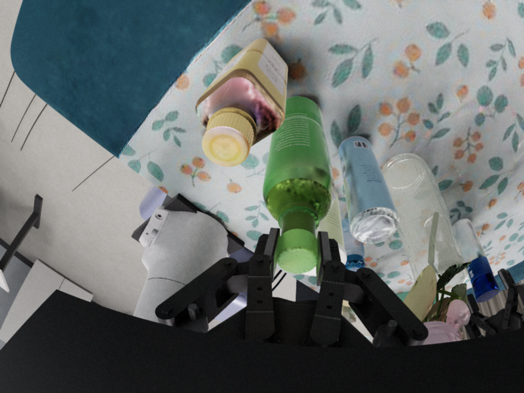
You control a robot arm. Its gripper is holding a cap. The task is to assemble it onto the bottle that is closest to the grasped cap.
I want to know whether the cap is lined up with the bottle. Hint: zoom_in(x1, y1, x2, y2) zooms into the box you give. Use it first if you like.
zoom_in(250, 200, 350, 300)
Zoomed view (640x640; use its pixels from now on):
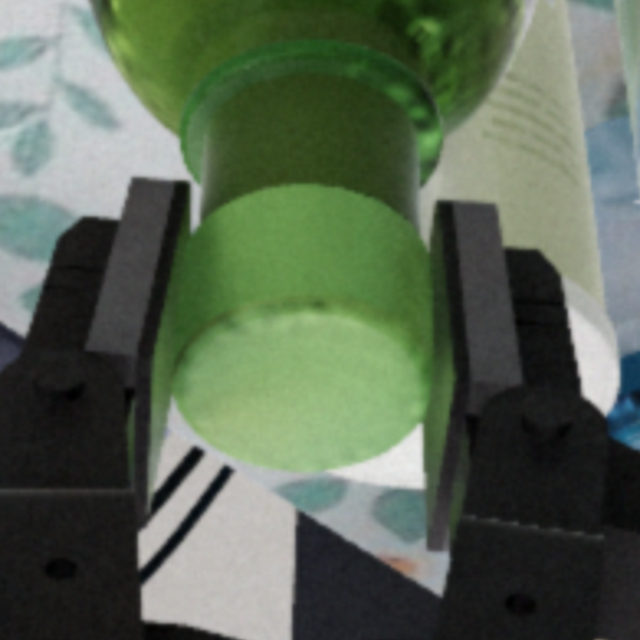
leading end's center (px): (305, 277)
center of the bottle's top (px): (309, 257)
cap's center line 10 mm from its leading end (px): (303, 341)
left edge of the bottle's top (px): (195, 254)
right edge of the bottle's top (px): (422, 258)
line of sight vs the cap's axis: 45°
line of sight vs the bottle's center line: 52°
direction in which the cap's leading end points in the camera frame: [0.11, -0.58, 0.81]
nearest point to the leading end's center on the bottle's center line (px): (308, 275)
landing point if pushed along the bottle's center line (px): (306, 259)
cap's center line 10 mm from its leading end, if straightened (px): (303, 348)
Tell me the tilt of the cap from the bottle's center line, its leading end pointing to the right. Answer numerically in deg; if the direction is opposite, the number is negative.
0
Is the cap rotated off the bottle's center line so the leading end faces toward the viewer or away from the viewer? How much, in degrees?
away, 7°
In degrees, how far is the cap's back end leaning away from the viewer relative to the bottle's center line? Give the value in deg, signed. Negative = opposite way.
-7
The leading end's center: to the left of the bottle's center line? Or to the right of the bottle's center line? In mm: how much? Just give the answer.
0 mm
